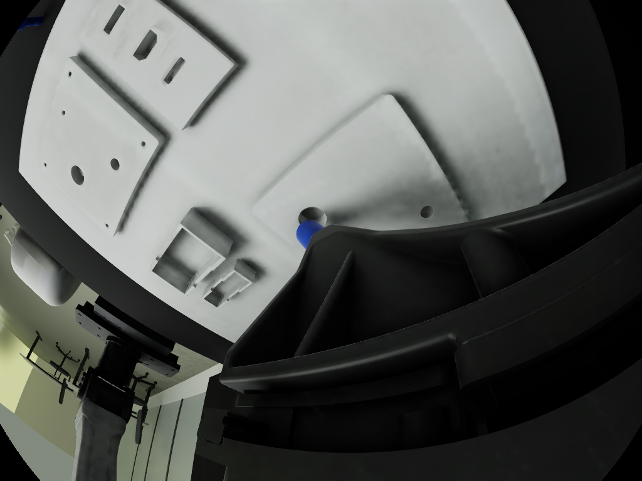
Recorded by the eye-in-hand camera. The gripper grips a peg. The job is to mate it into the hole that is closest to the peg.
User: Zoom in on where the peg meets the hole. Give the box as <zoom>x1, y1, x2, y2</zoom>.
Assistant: <zoom>250, 180, 350, 280</zoom>
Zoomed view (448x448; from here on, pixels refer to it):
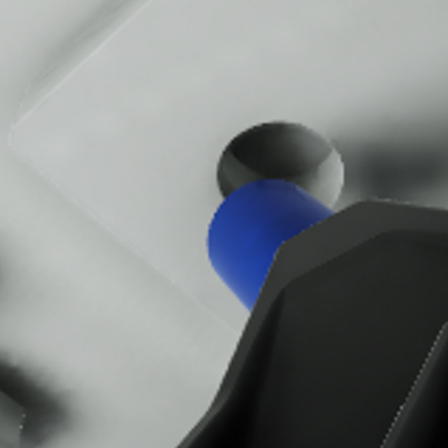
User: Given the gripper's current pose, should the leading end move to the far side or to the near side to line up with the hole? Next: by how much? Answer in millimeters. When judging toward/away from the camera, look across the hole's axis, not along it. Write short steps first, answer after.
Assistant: Leading end at (265, 237), hole at (280, 176)
Gap along the axis ≈ 12.3 mm
Pushed straight in, it lands at (267, 185)
Its miss has a component of 9.7 px to the far side
Scale that way ≈ 6.1 px/mm
Offset = 9.7 / 6.1 = 1.6 mm
Final answer: 1.6 mm to the near side
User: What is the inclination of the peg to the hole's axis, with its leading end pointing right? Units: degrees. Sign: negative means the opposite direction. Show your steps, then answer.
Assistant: Leading end at (265, 237)
10 mm back along its center line: (290, 260)
If it were straight, that would be at (263, 284)
The difference has a component of 26.7 px right
At about 8.23 px/mm, that's 26.7 / 8.23 = 3.2 mm
Its tail end leans asin(3.2 / 10) = 19° that way, so its leading end points left
Final answer: -19
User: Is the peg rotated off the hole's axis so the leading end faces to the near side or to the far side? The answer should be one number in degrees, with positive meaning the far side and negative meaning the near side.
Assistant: 18
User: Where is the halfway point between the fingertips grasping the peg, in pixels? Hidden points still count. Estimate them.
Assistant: (378, 276)
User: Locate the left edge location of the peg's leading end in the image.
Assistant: (205, 241)
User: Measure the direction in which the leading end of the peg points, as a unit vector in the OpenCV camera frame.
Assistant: [-0.35, -0.31, 0.88]
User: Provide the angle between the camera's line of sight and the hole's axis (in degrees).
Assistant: 32
